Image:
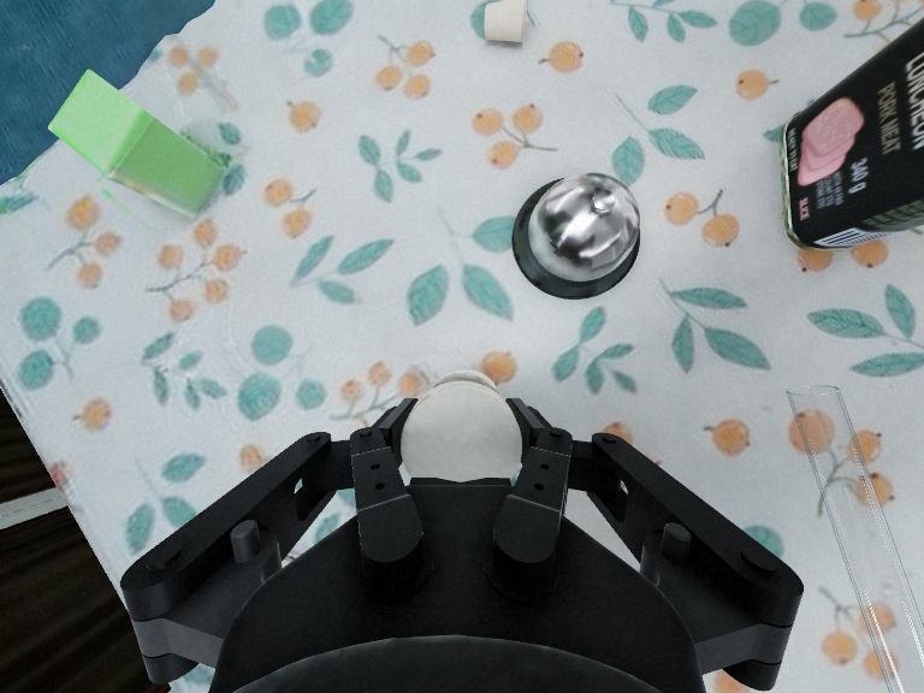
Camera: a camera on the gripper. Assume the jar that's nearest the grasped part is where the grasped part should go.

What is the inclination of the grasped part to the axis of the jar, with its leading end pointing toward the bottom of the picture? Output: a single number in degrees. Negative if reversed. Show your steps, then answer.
Leading end at [461, 435]
10 mm back along its center line: [461, 444]
If it were straight, that would be at [460, 442]
The difference has a component of 2.9 px toward the bottom of the picture
At about 2.24 px/mm, that's 2.9 / 2.24 = 1.3 mm
Its back end leans asin(1.3 / 10) = 7° that way, so its leading end points toward the top of the picture
Answer: -7
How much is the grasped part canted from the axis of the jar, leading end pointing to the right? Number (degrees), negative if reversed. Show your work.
Leading end at [461, 435]
10 mm back along its center line: [461, 444]
If it were straight, that would be at [460, 442]
The difference has a component of 1.2 px to the right
At about 2.2 px/mm, that's 1.2 / 2.2 = 0.5 mm
Its back end leans asin(0.5 / 10) = 3° that way, so its leading end points to the left
Answer: -3
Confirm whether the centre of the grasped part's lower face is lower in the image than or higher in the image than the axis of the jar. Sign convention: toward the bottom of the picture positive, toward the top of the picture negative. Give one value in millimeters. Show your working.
Leading end at [461, 435], jar at [460, 421]
Gap along the axis ≈ 4.2 mm
Pushed straight on, it lands at [462, 433]
Its miss has a component of 12.2 px toward the bottom of the picture
Scale that way ≈ 2.0 px/mm
Offset = 12.2 / 2.0 = 6.1 mm
Answer: 6.1
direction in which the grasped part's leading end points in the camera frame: [0.01, -0.08, 1.00]
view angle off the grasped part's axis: 23°
